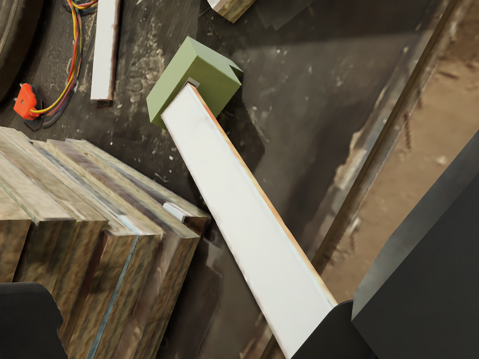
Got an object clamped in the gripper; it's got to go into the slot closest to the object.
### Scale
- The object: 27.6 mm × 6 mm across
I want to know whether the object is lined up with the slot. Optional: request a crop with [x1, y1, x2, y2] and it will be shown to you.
[80, 40, 290, 250]
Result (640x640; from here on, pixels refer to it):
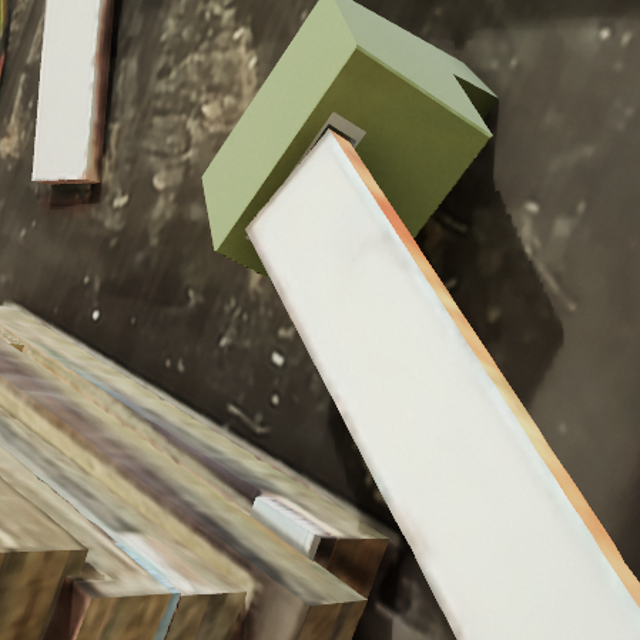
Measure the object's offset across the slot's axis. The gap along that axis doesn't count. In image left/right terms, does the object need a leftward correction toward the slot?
No
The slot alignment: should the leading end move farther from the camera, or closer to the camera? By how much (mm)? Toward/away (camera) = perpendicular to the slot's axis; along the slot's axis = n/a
farther, 6 mm
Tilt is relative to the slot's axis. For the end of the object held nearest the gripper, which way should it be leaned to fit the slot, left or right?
left
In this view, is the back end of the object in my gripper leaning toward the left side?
No
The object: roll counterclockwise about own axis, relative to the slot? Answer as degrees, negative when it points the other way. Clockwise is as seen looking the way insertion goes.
-5
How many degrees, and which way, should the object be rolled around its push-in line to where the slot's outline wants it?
5° counterclockwise.
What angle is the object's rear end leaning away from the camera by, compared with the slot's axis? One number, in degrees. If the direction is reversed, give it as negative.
11
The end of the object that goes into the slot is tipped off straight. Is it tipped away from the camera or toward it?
toward
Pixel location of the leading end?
[296, 185]
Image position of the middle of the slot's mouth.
[305, 185]
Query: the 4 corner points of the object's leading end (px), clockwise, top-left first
[328, 128], [349, 142], [266, 240], [244, 228]
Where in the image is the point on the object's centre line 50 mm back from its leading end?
[386, 339]
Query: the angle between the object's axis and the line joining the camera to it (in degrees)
38 degrees
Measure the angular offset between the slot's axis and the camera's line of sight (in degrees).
27 degrees
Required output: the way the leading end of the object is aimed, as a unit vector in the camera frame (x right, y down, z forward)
[-0.42, -0.68, 0.61]
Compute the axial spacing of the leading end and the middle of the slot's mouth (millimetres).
10 mm
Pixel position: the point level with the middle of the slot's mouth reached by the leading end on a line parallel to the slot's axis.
[290, 165]
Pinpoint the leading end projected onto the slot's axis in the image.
[311, 206]
